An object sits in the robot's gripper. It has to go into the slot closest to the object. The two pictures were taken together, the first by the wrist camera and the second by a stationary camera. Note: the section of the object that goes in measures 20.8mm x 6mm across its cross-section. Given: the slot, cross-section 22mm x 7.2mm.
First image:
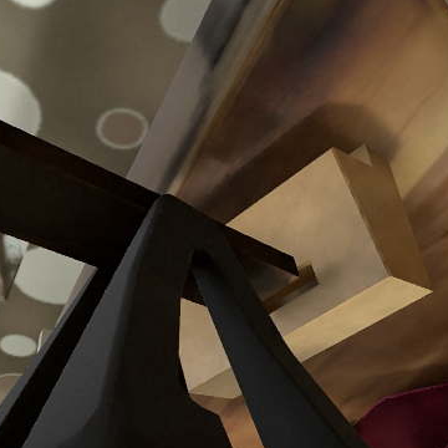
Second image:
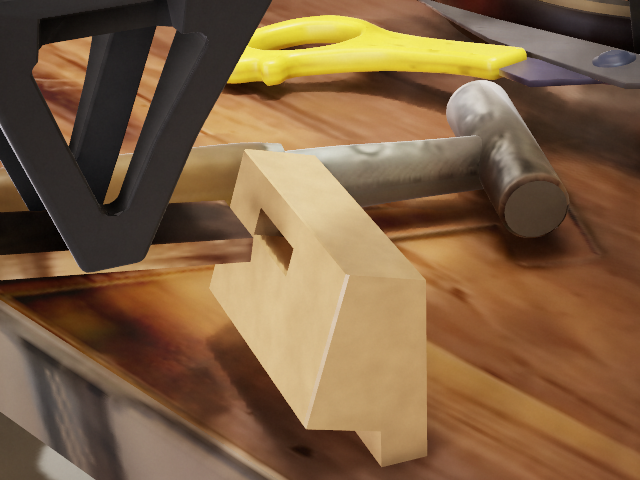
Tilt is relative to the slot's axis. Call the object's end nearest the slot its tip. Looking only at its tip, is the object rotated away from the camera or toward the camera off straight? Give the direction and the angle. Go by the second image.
Toward the camera, 2°

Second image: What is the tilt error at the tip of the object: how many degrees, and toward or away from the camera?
2° toward the camera

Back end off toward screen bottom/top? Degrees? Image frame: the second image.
Toward screen bottom, 7°

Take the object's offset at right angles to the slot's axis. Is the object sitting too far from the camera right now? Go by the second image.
Yes

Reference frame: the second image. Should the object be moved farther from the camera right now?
No

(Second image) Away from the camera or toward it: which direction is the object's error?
Away from the camera.

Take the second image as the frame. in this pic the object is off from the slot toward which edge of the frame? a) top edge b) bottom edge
a

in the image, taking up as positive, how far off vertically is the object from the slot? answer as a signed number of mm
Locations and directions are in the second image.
+1.9 mm

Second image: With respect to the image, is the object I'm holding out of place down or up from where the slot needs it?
up
